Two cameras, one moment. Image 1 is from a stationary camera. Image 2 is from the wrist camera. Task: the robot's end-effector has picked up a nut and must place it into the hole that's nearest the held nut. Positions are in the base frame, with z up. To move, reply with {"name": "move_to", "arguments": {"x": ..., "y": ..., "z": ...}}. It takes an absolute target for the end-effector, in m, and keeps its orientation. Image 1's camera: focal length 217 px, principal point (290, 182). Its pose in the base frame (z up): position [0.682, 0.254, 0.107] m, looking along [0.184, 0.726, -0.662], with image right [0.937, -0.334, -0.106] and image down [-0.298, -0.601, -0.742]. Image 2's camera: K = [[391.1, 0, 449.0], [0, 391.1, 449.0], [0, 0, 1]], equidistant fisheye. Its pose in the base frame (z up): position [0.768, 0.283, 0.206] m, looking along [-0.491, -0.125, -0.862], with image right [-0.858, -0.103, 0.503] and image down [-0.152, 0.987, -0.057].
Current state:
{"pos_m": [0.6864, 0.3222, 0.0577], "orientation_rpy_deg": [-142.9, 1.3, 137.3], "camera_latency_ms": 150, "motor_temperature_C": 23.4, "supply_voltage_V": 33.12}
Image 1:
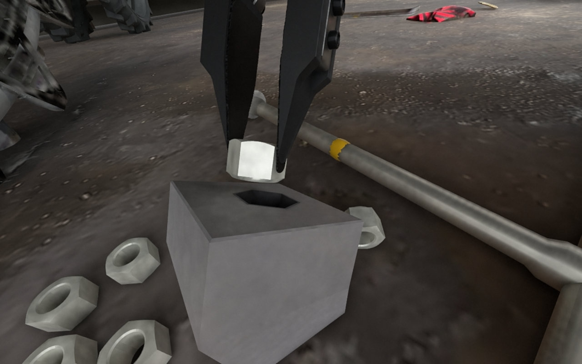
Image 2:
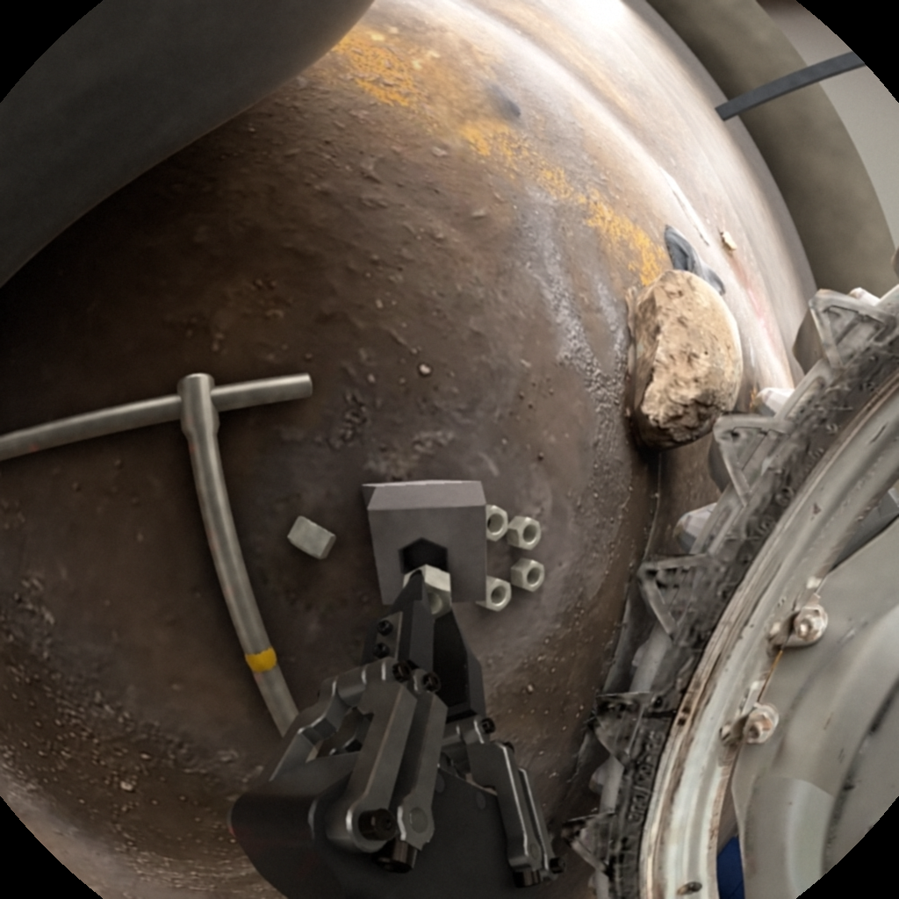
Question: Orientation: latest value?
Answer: [-142.9, 1.3, 137.3]
